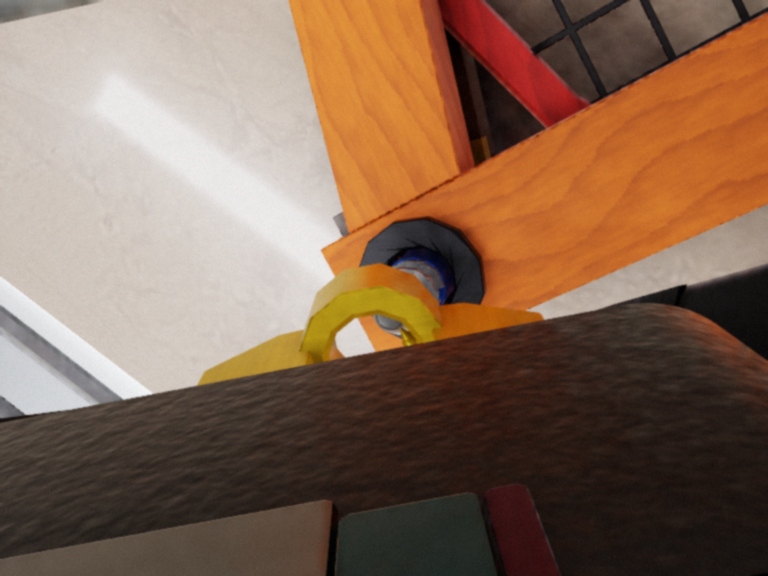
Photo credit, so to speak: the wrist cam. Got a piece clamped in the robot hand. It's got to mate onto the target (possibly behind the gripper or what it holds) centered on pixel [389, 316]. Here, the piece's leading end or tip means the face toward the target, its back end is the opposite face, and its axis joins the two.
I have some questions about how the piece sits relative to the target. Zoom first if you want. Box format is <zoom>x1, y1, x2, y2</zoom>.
<zoom>270, 200, 490, 420</zoom>
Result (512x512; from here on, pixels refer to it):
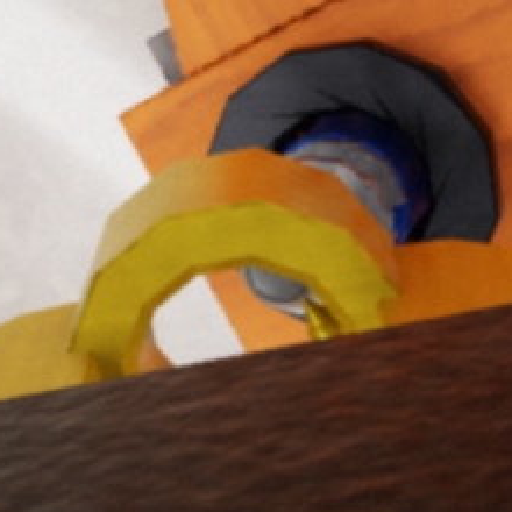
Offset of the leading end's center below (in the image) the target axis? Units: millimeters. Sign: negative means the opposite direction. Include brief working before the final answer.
Leading end at [243, 301], target at [277, 272]
Gap along the axis ≈ 8.7 mm
Pushed straight on, it lands at [275, 266]
Its miss has a component of 5.4 px toward the top of the picture
Scale that way ≈ 12.74 px/mm
Offset = 5.4 / 12.74 = 0.4 mm
So: -0.4
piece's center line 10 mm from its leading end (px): [243, 350]
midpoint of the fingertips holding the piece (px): [261, 466]
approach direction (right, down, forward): [0.26, -0.25, 0.93]
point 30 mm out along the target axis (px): [148, 414]
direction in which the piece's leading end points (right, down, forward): [-0.01, -0.27, 0.96]
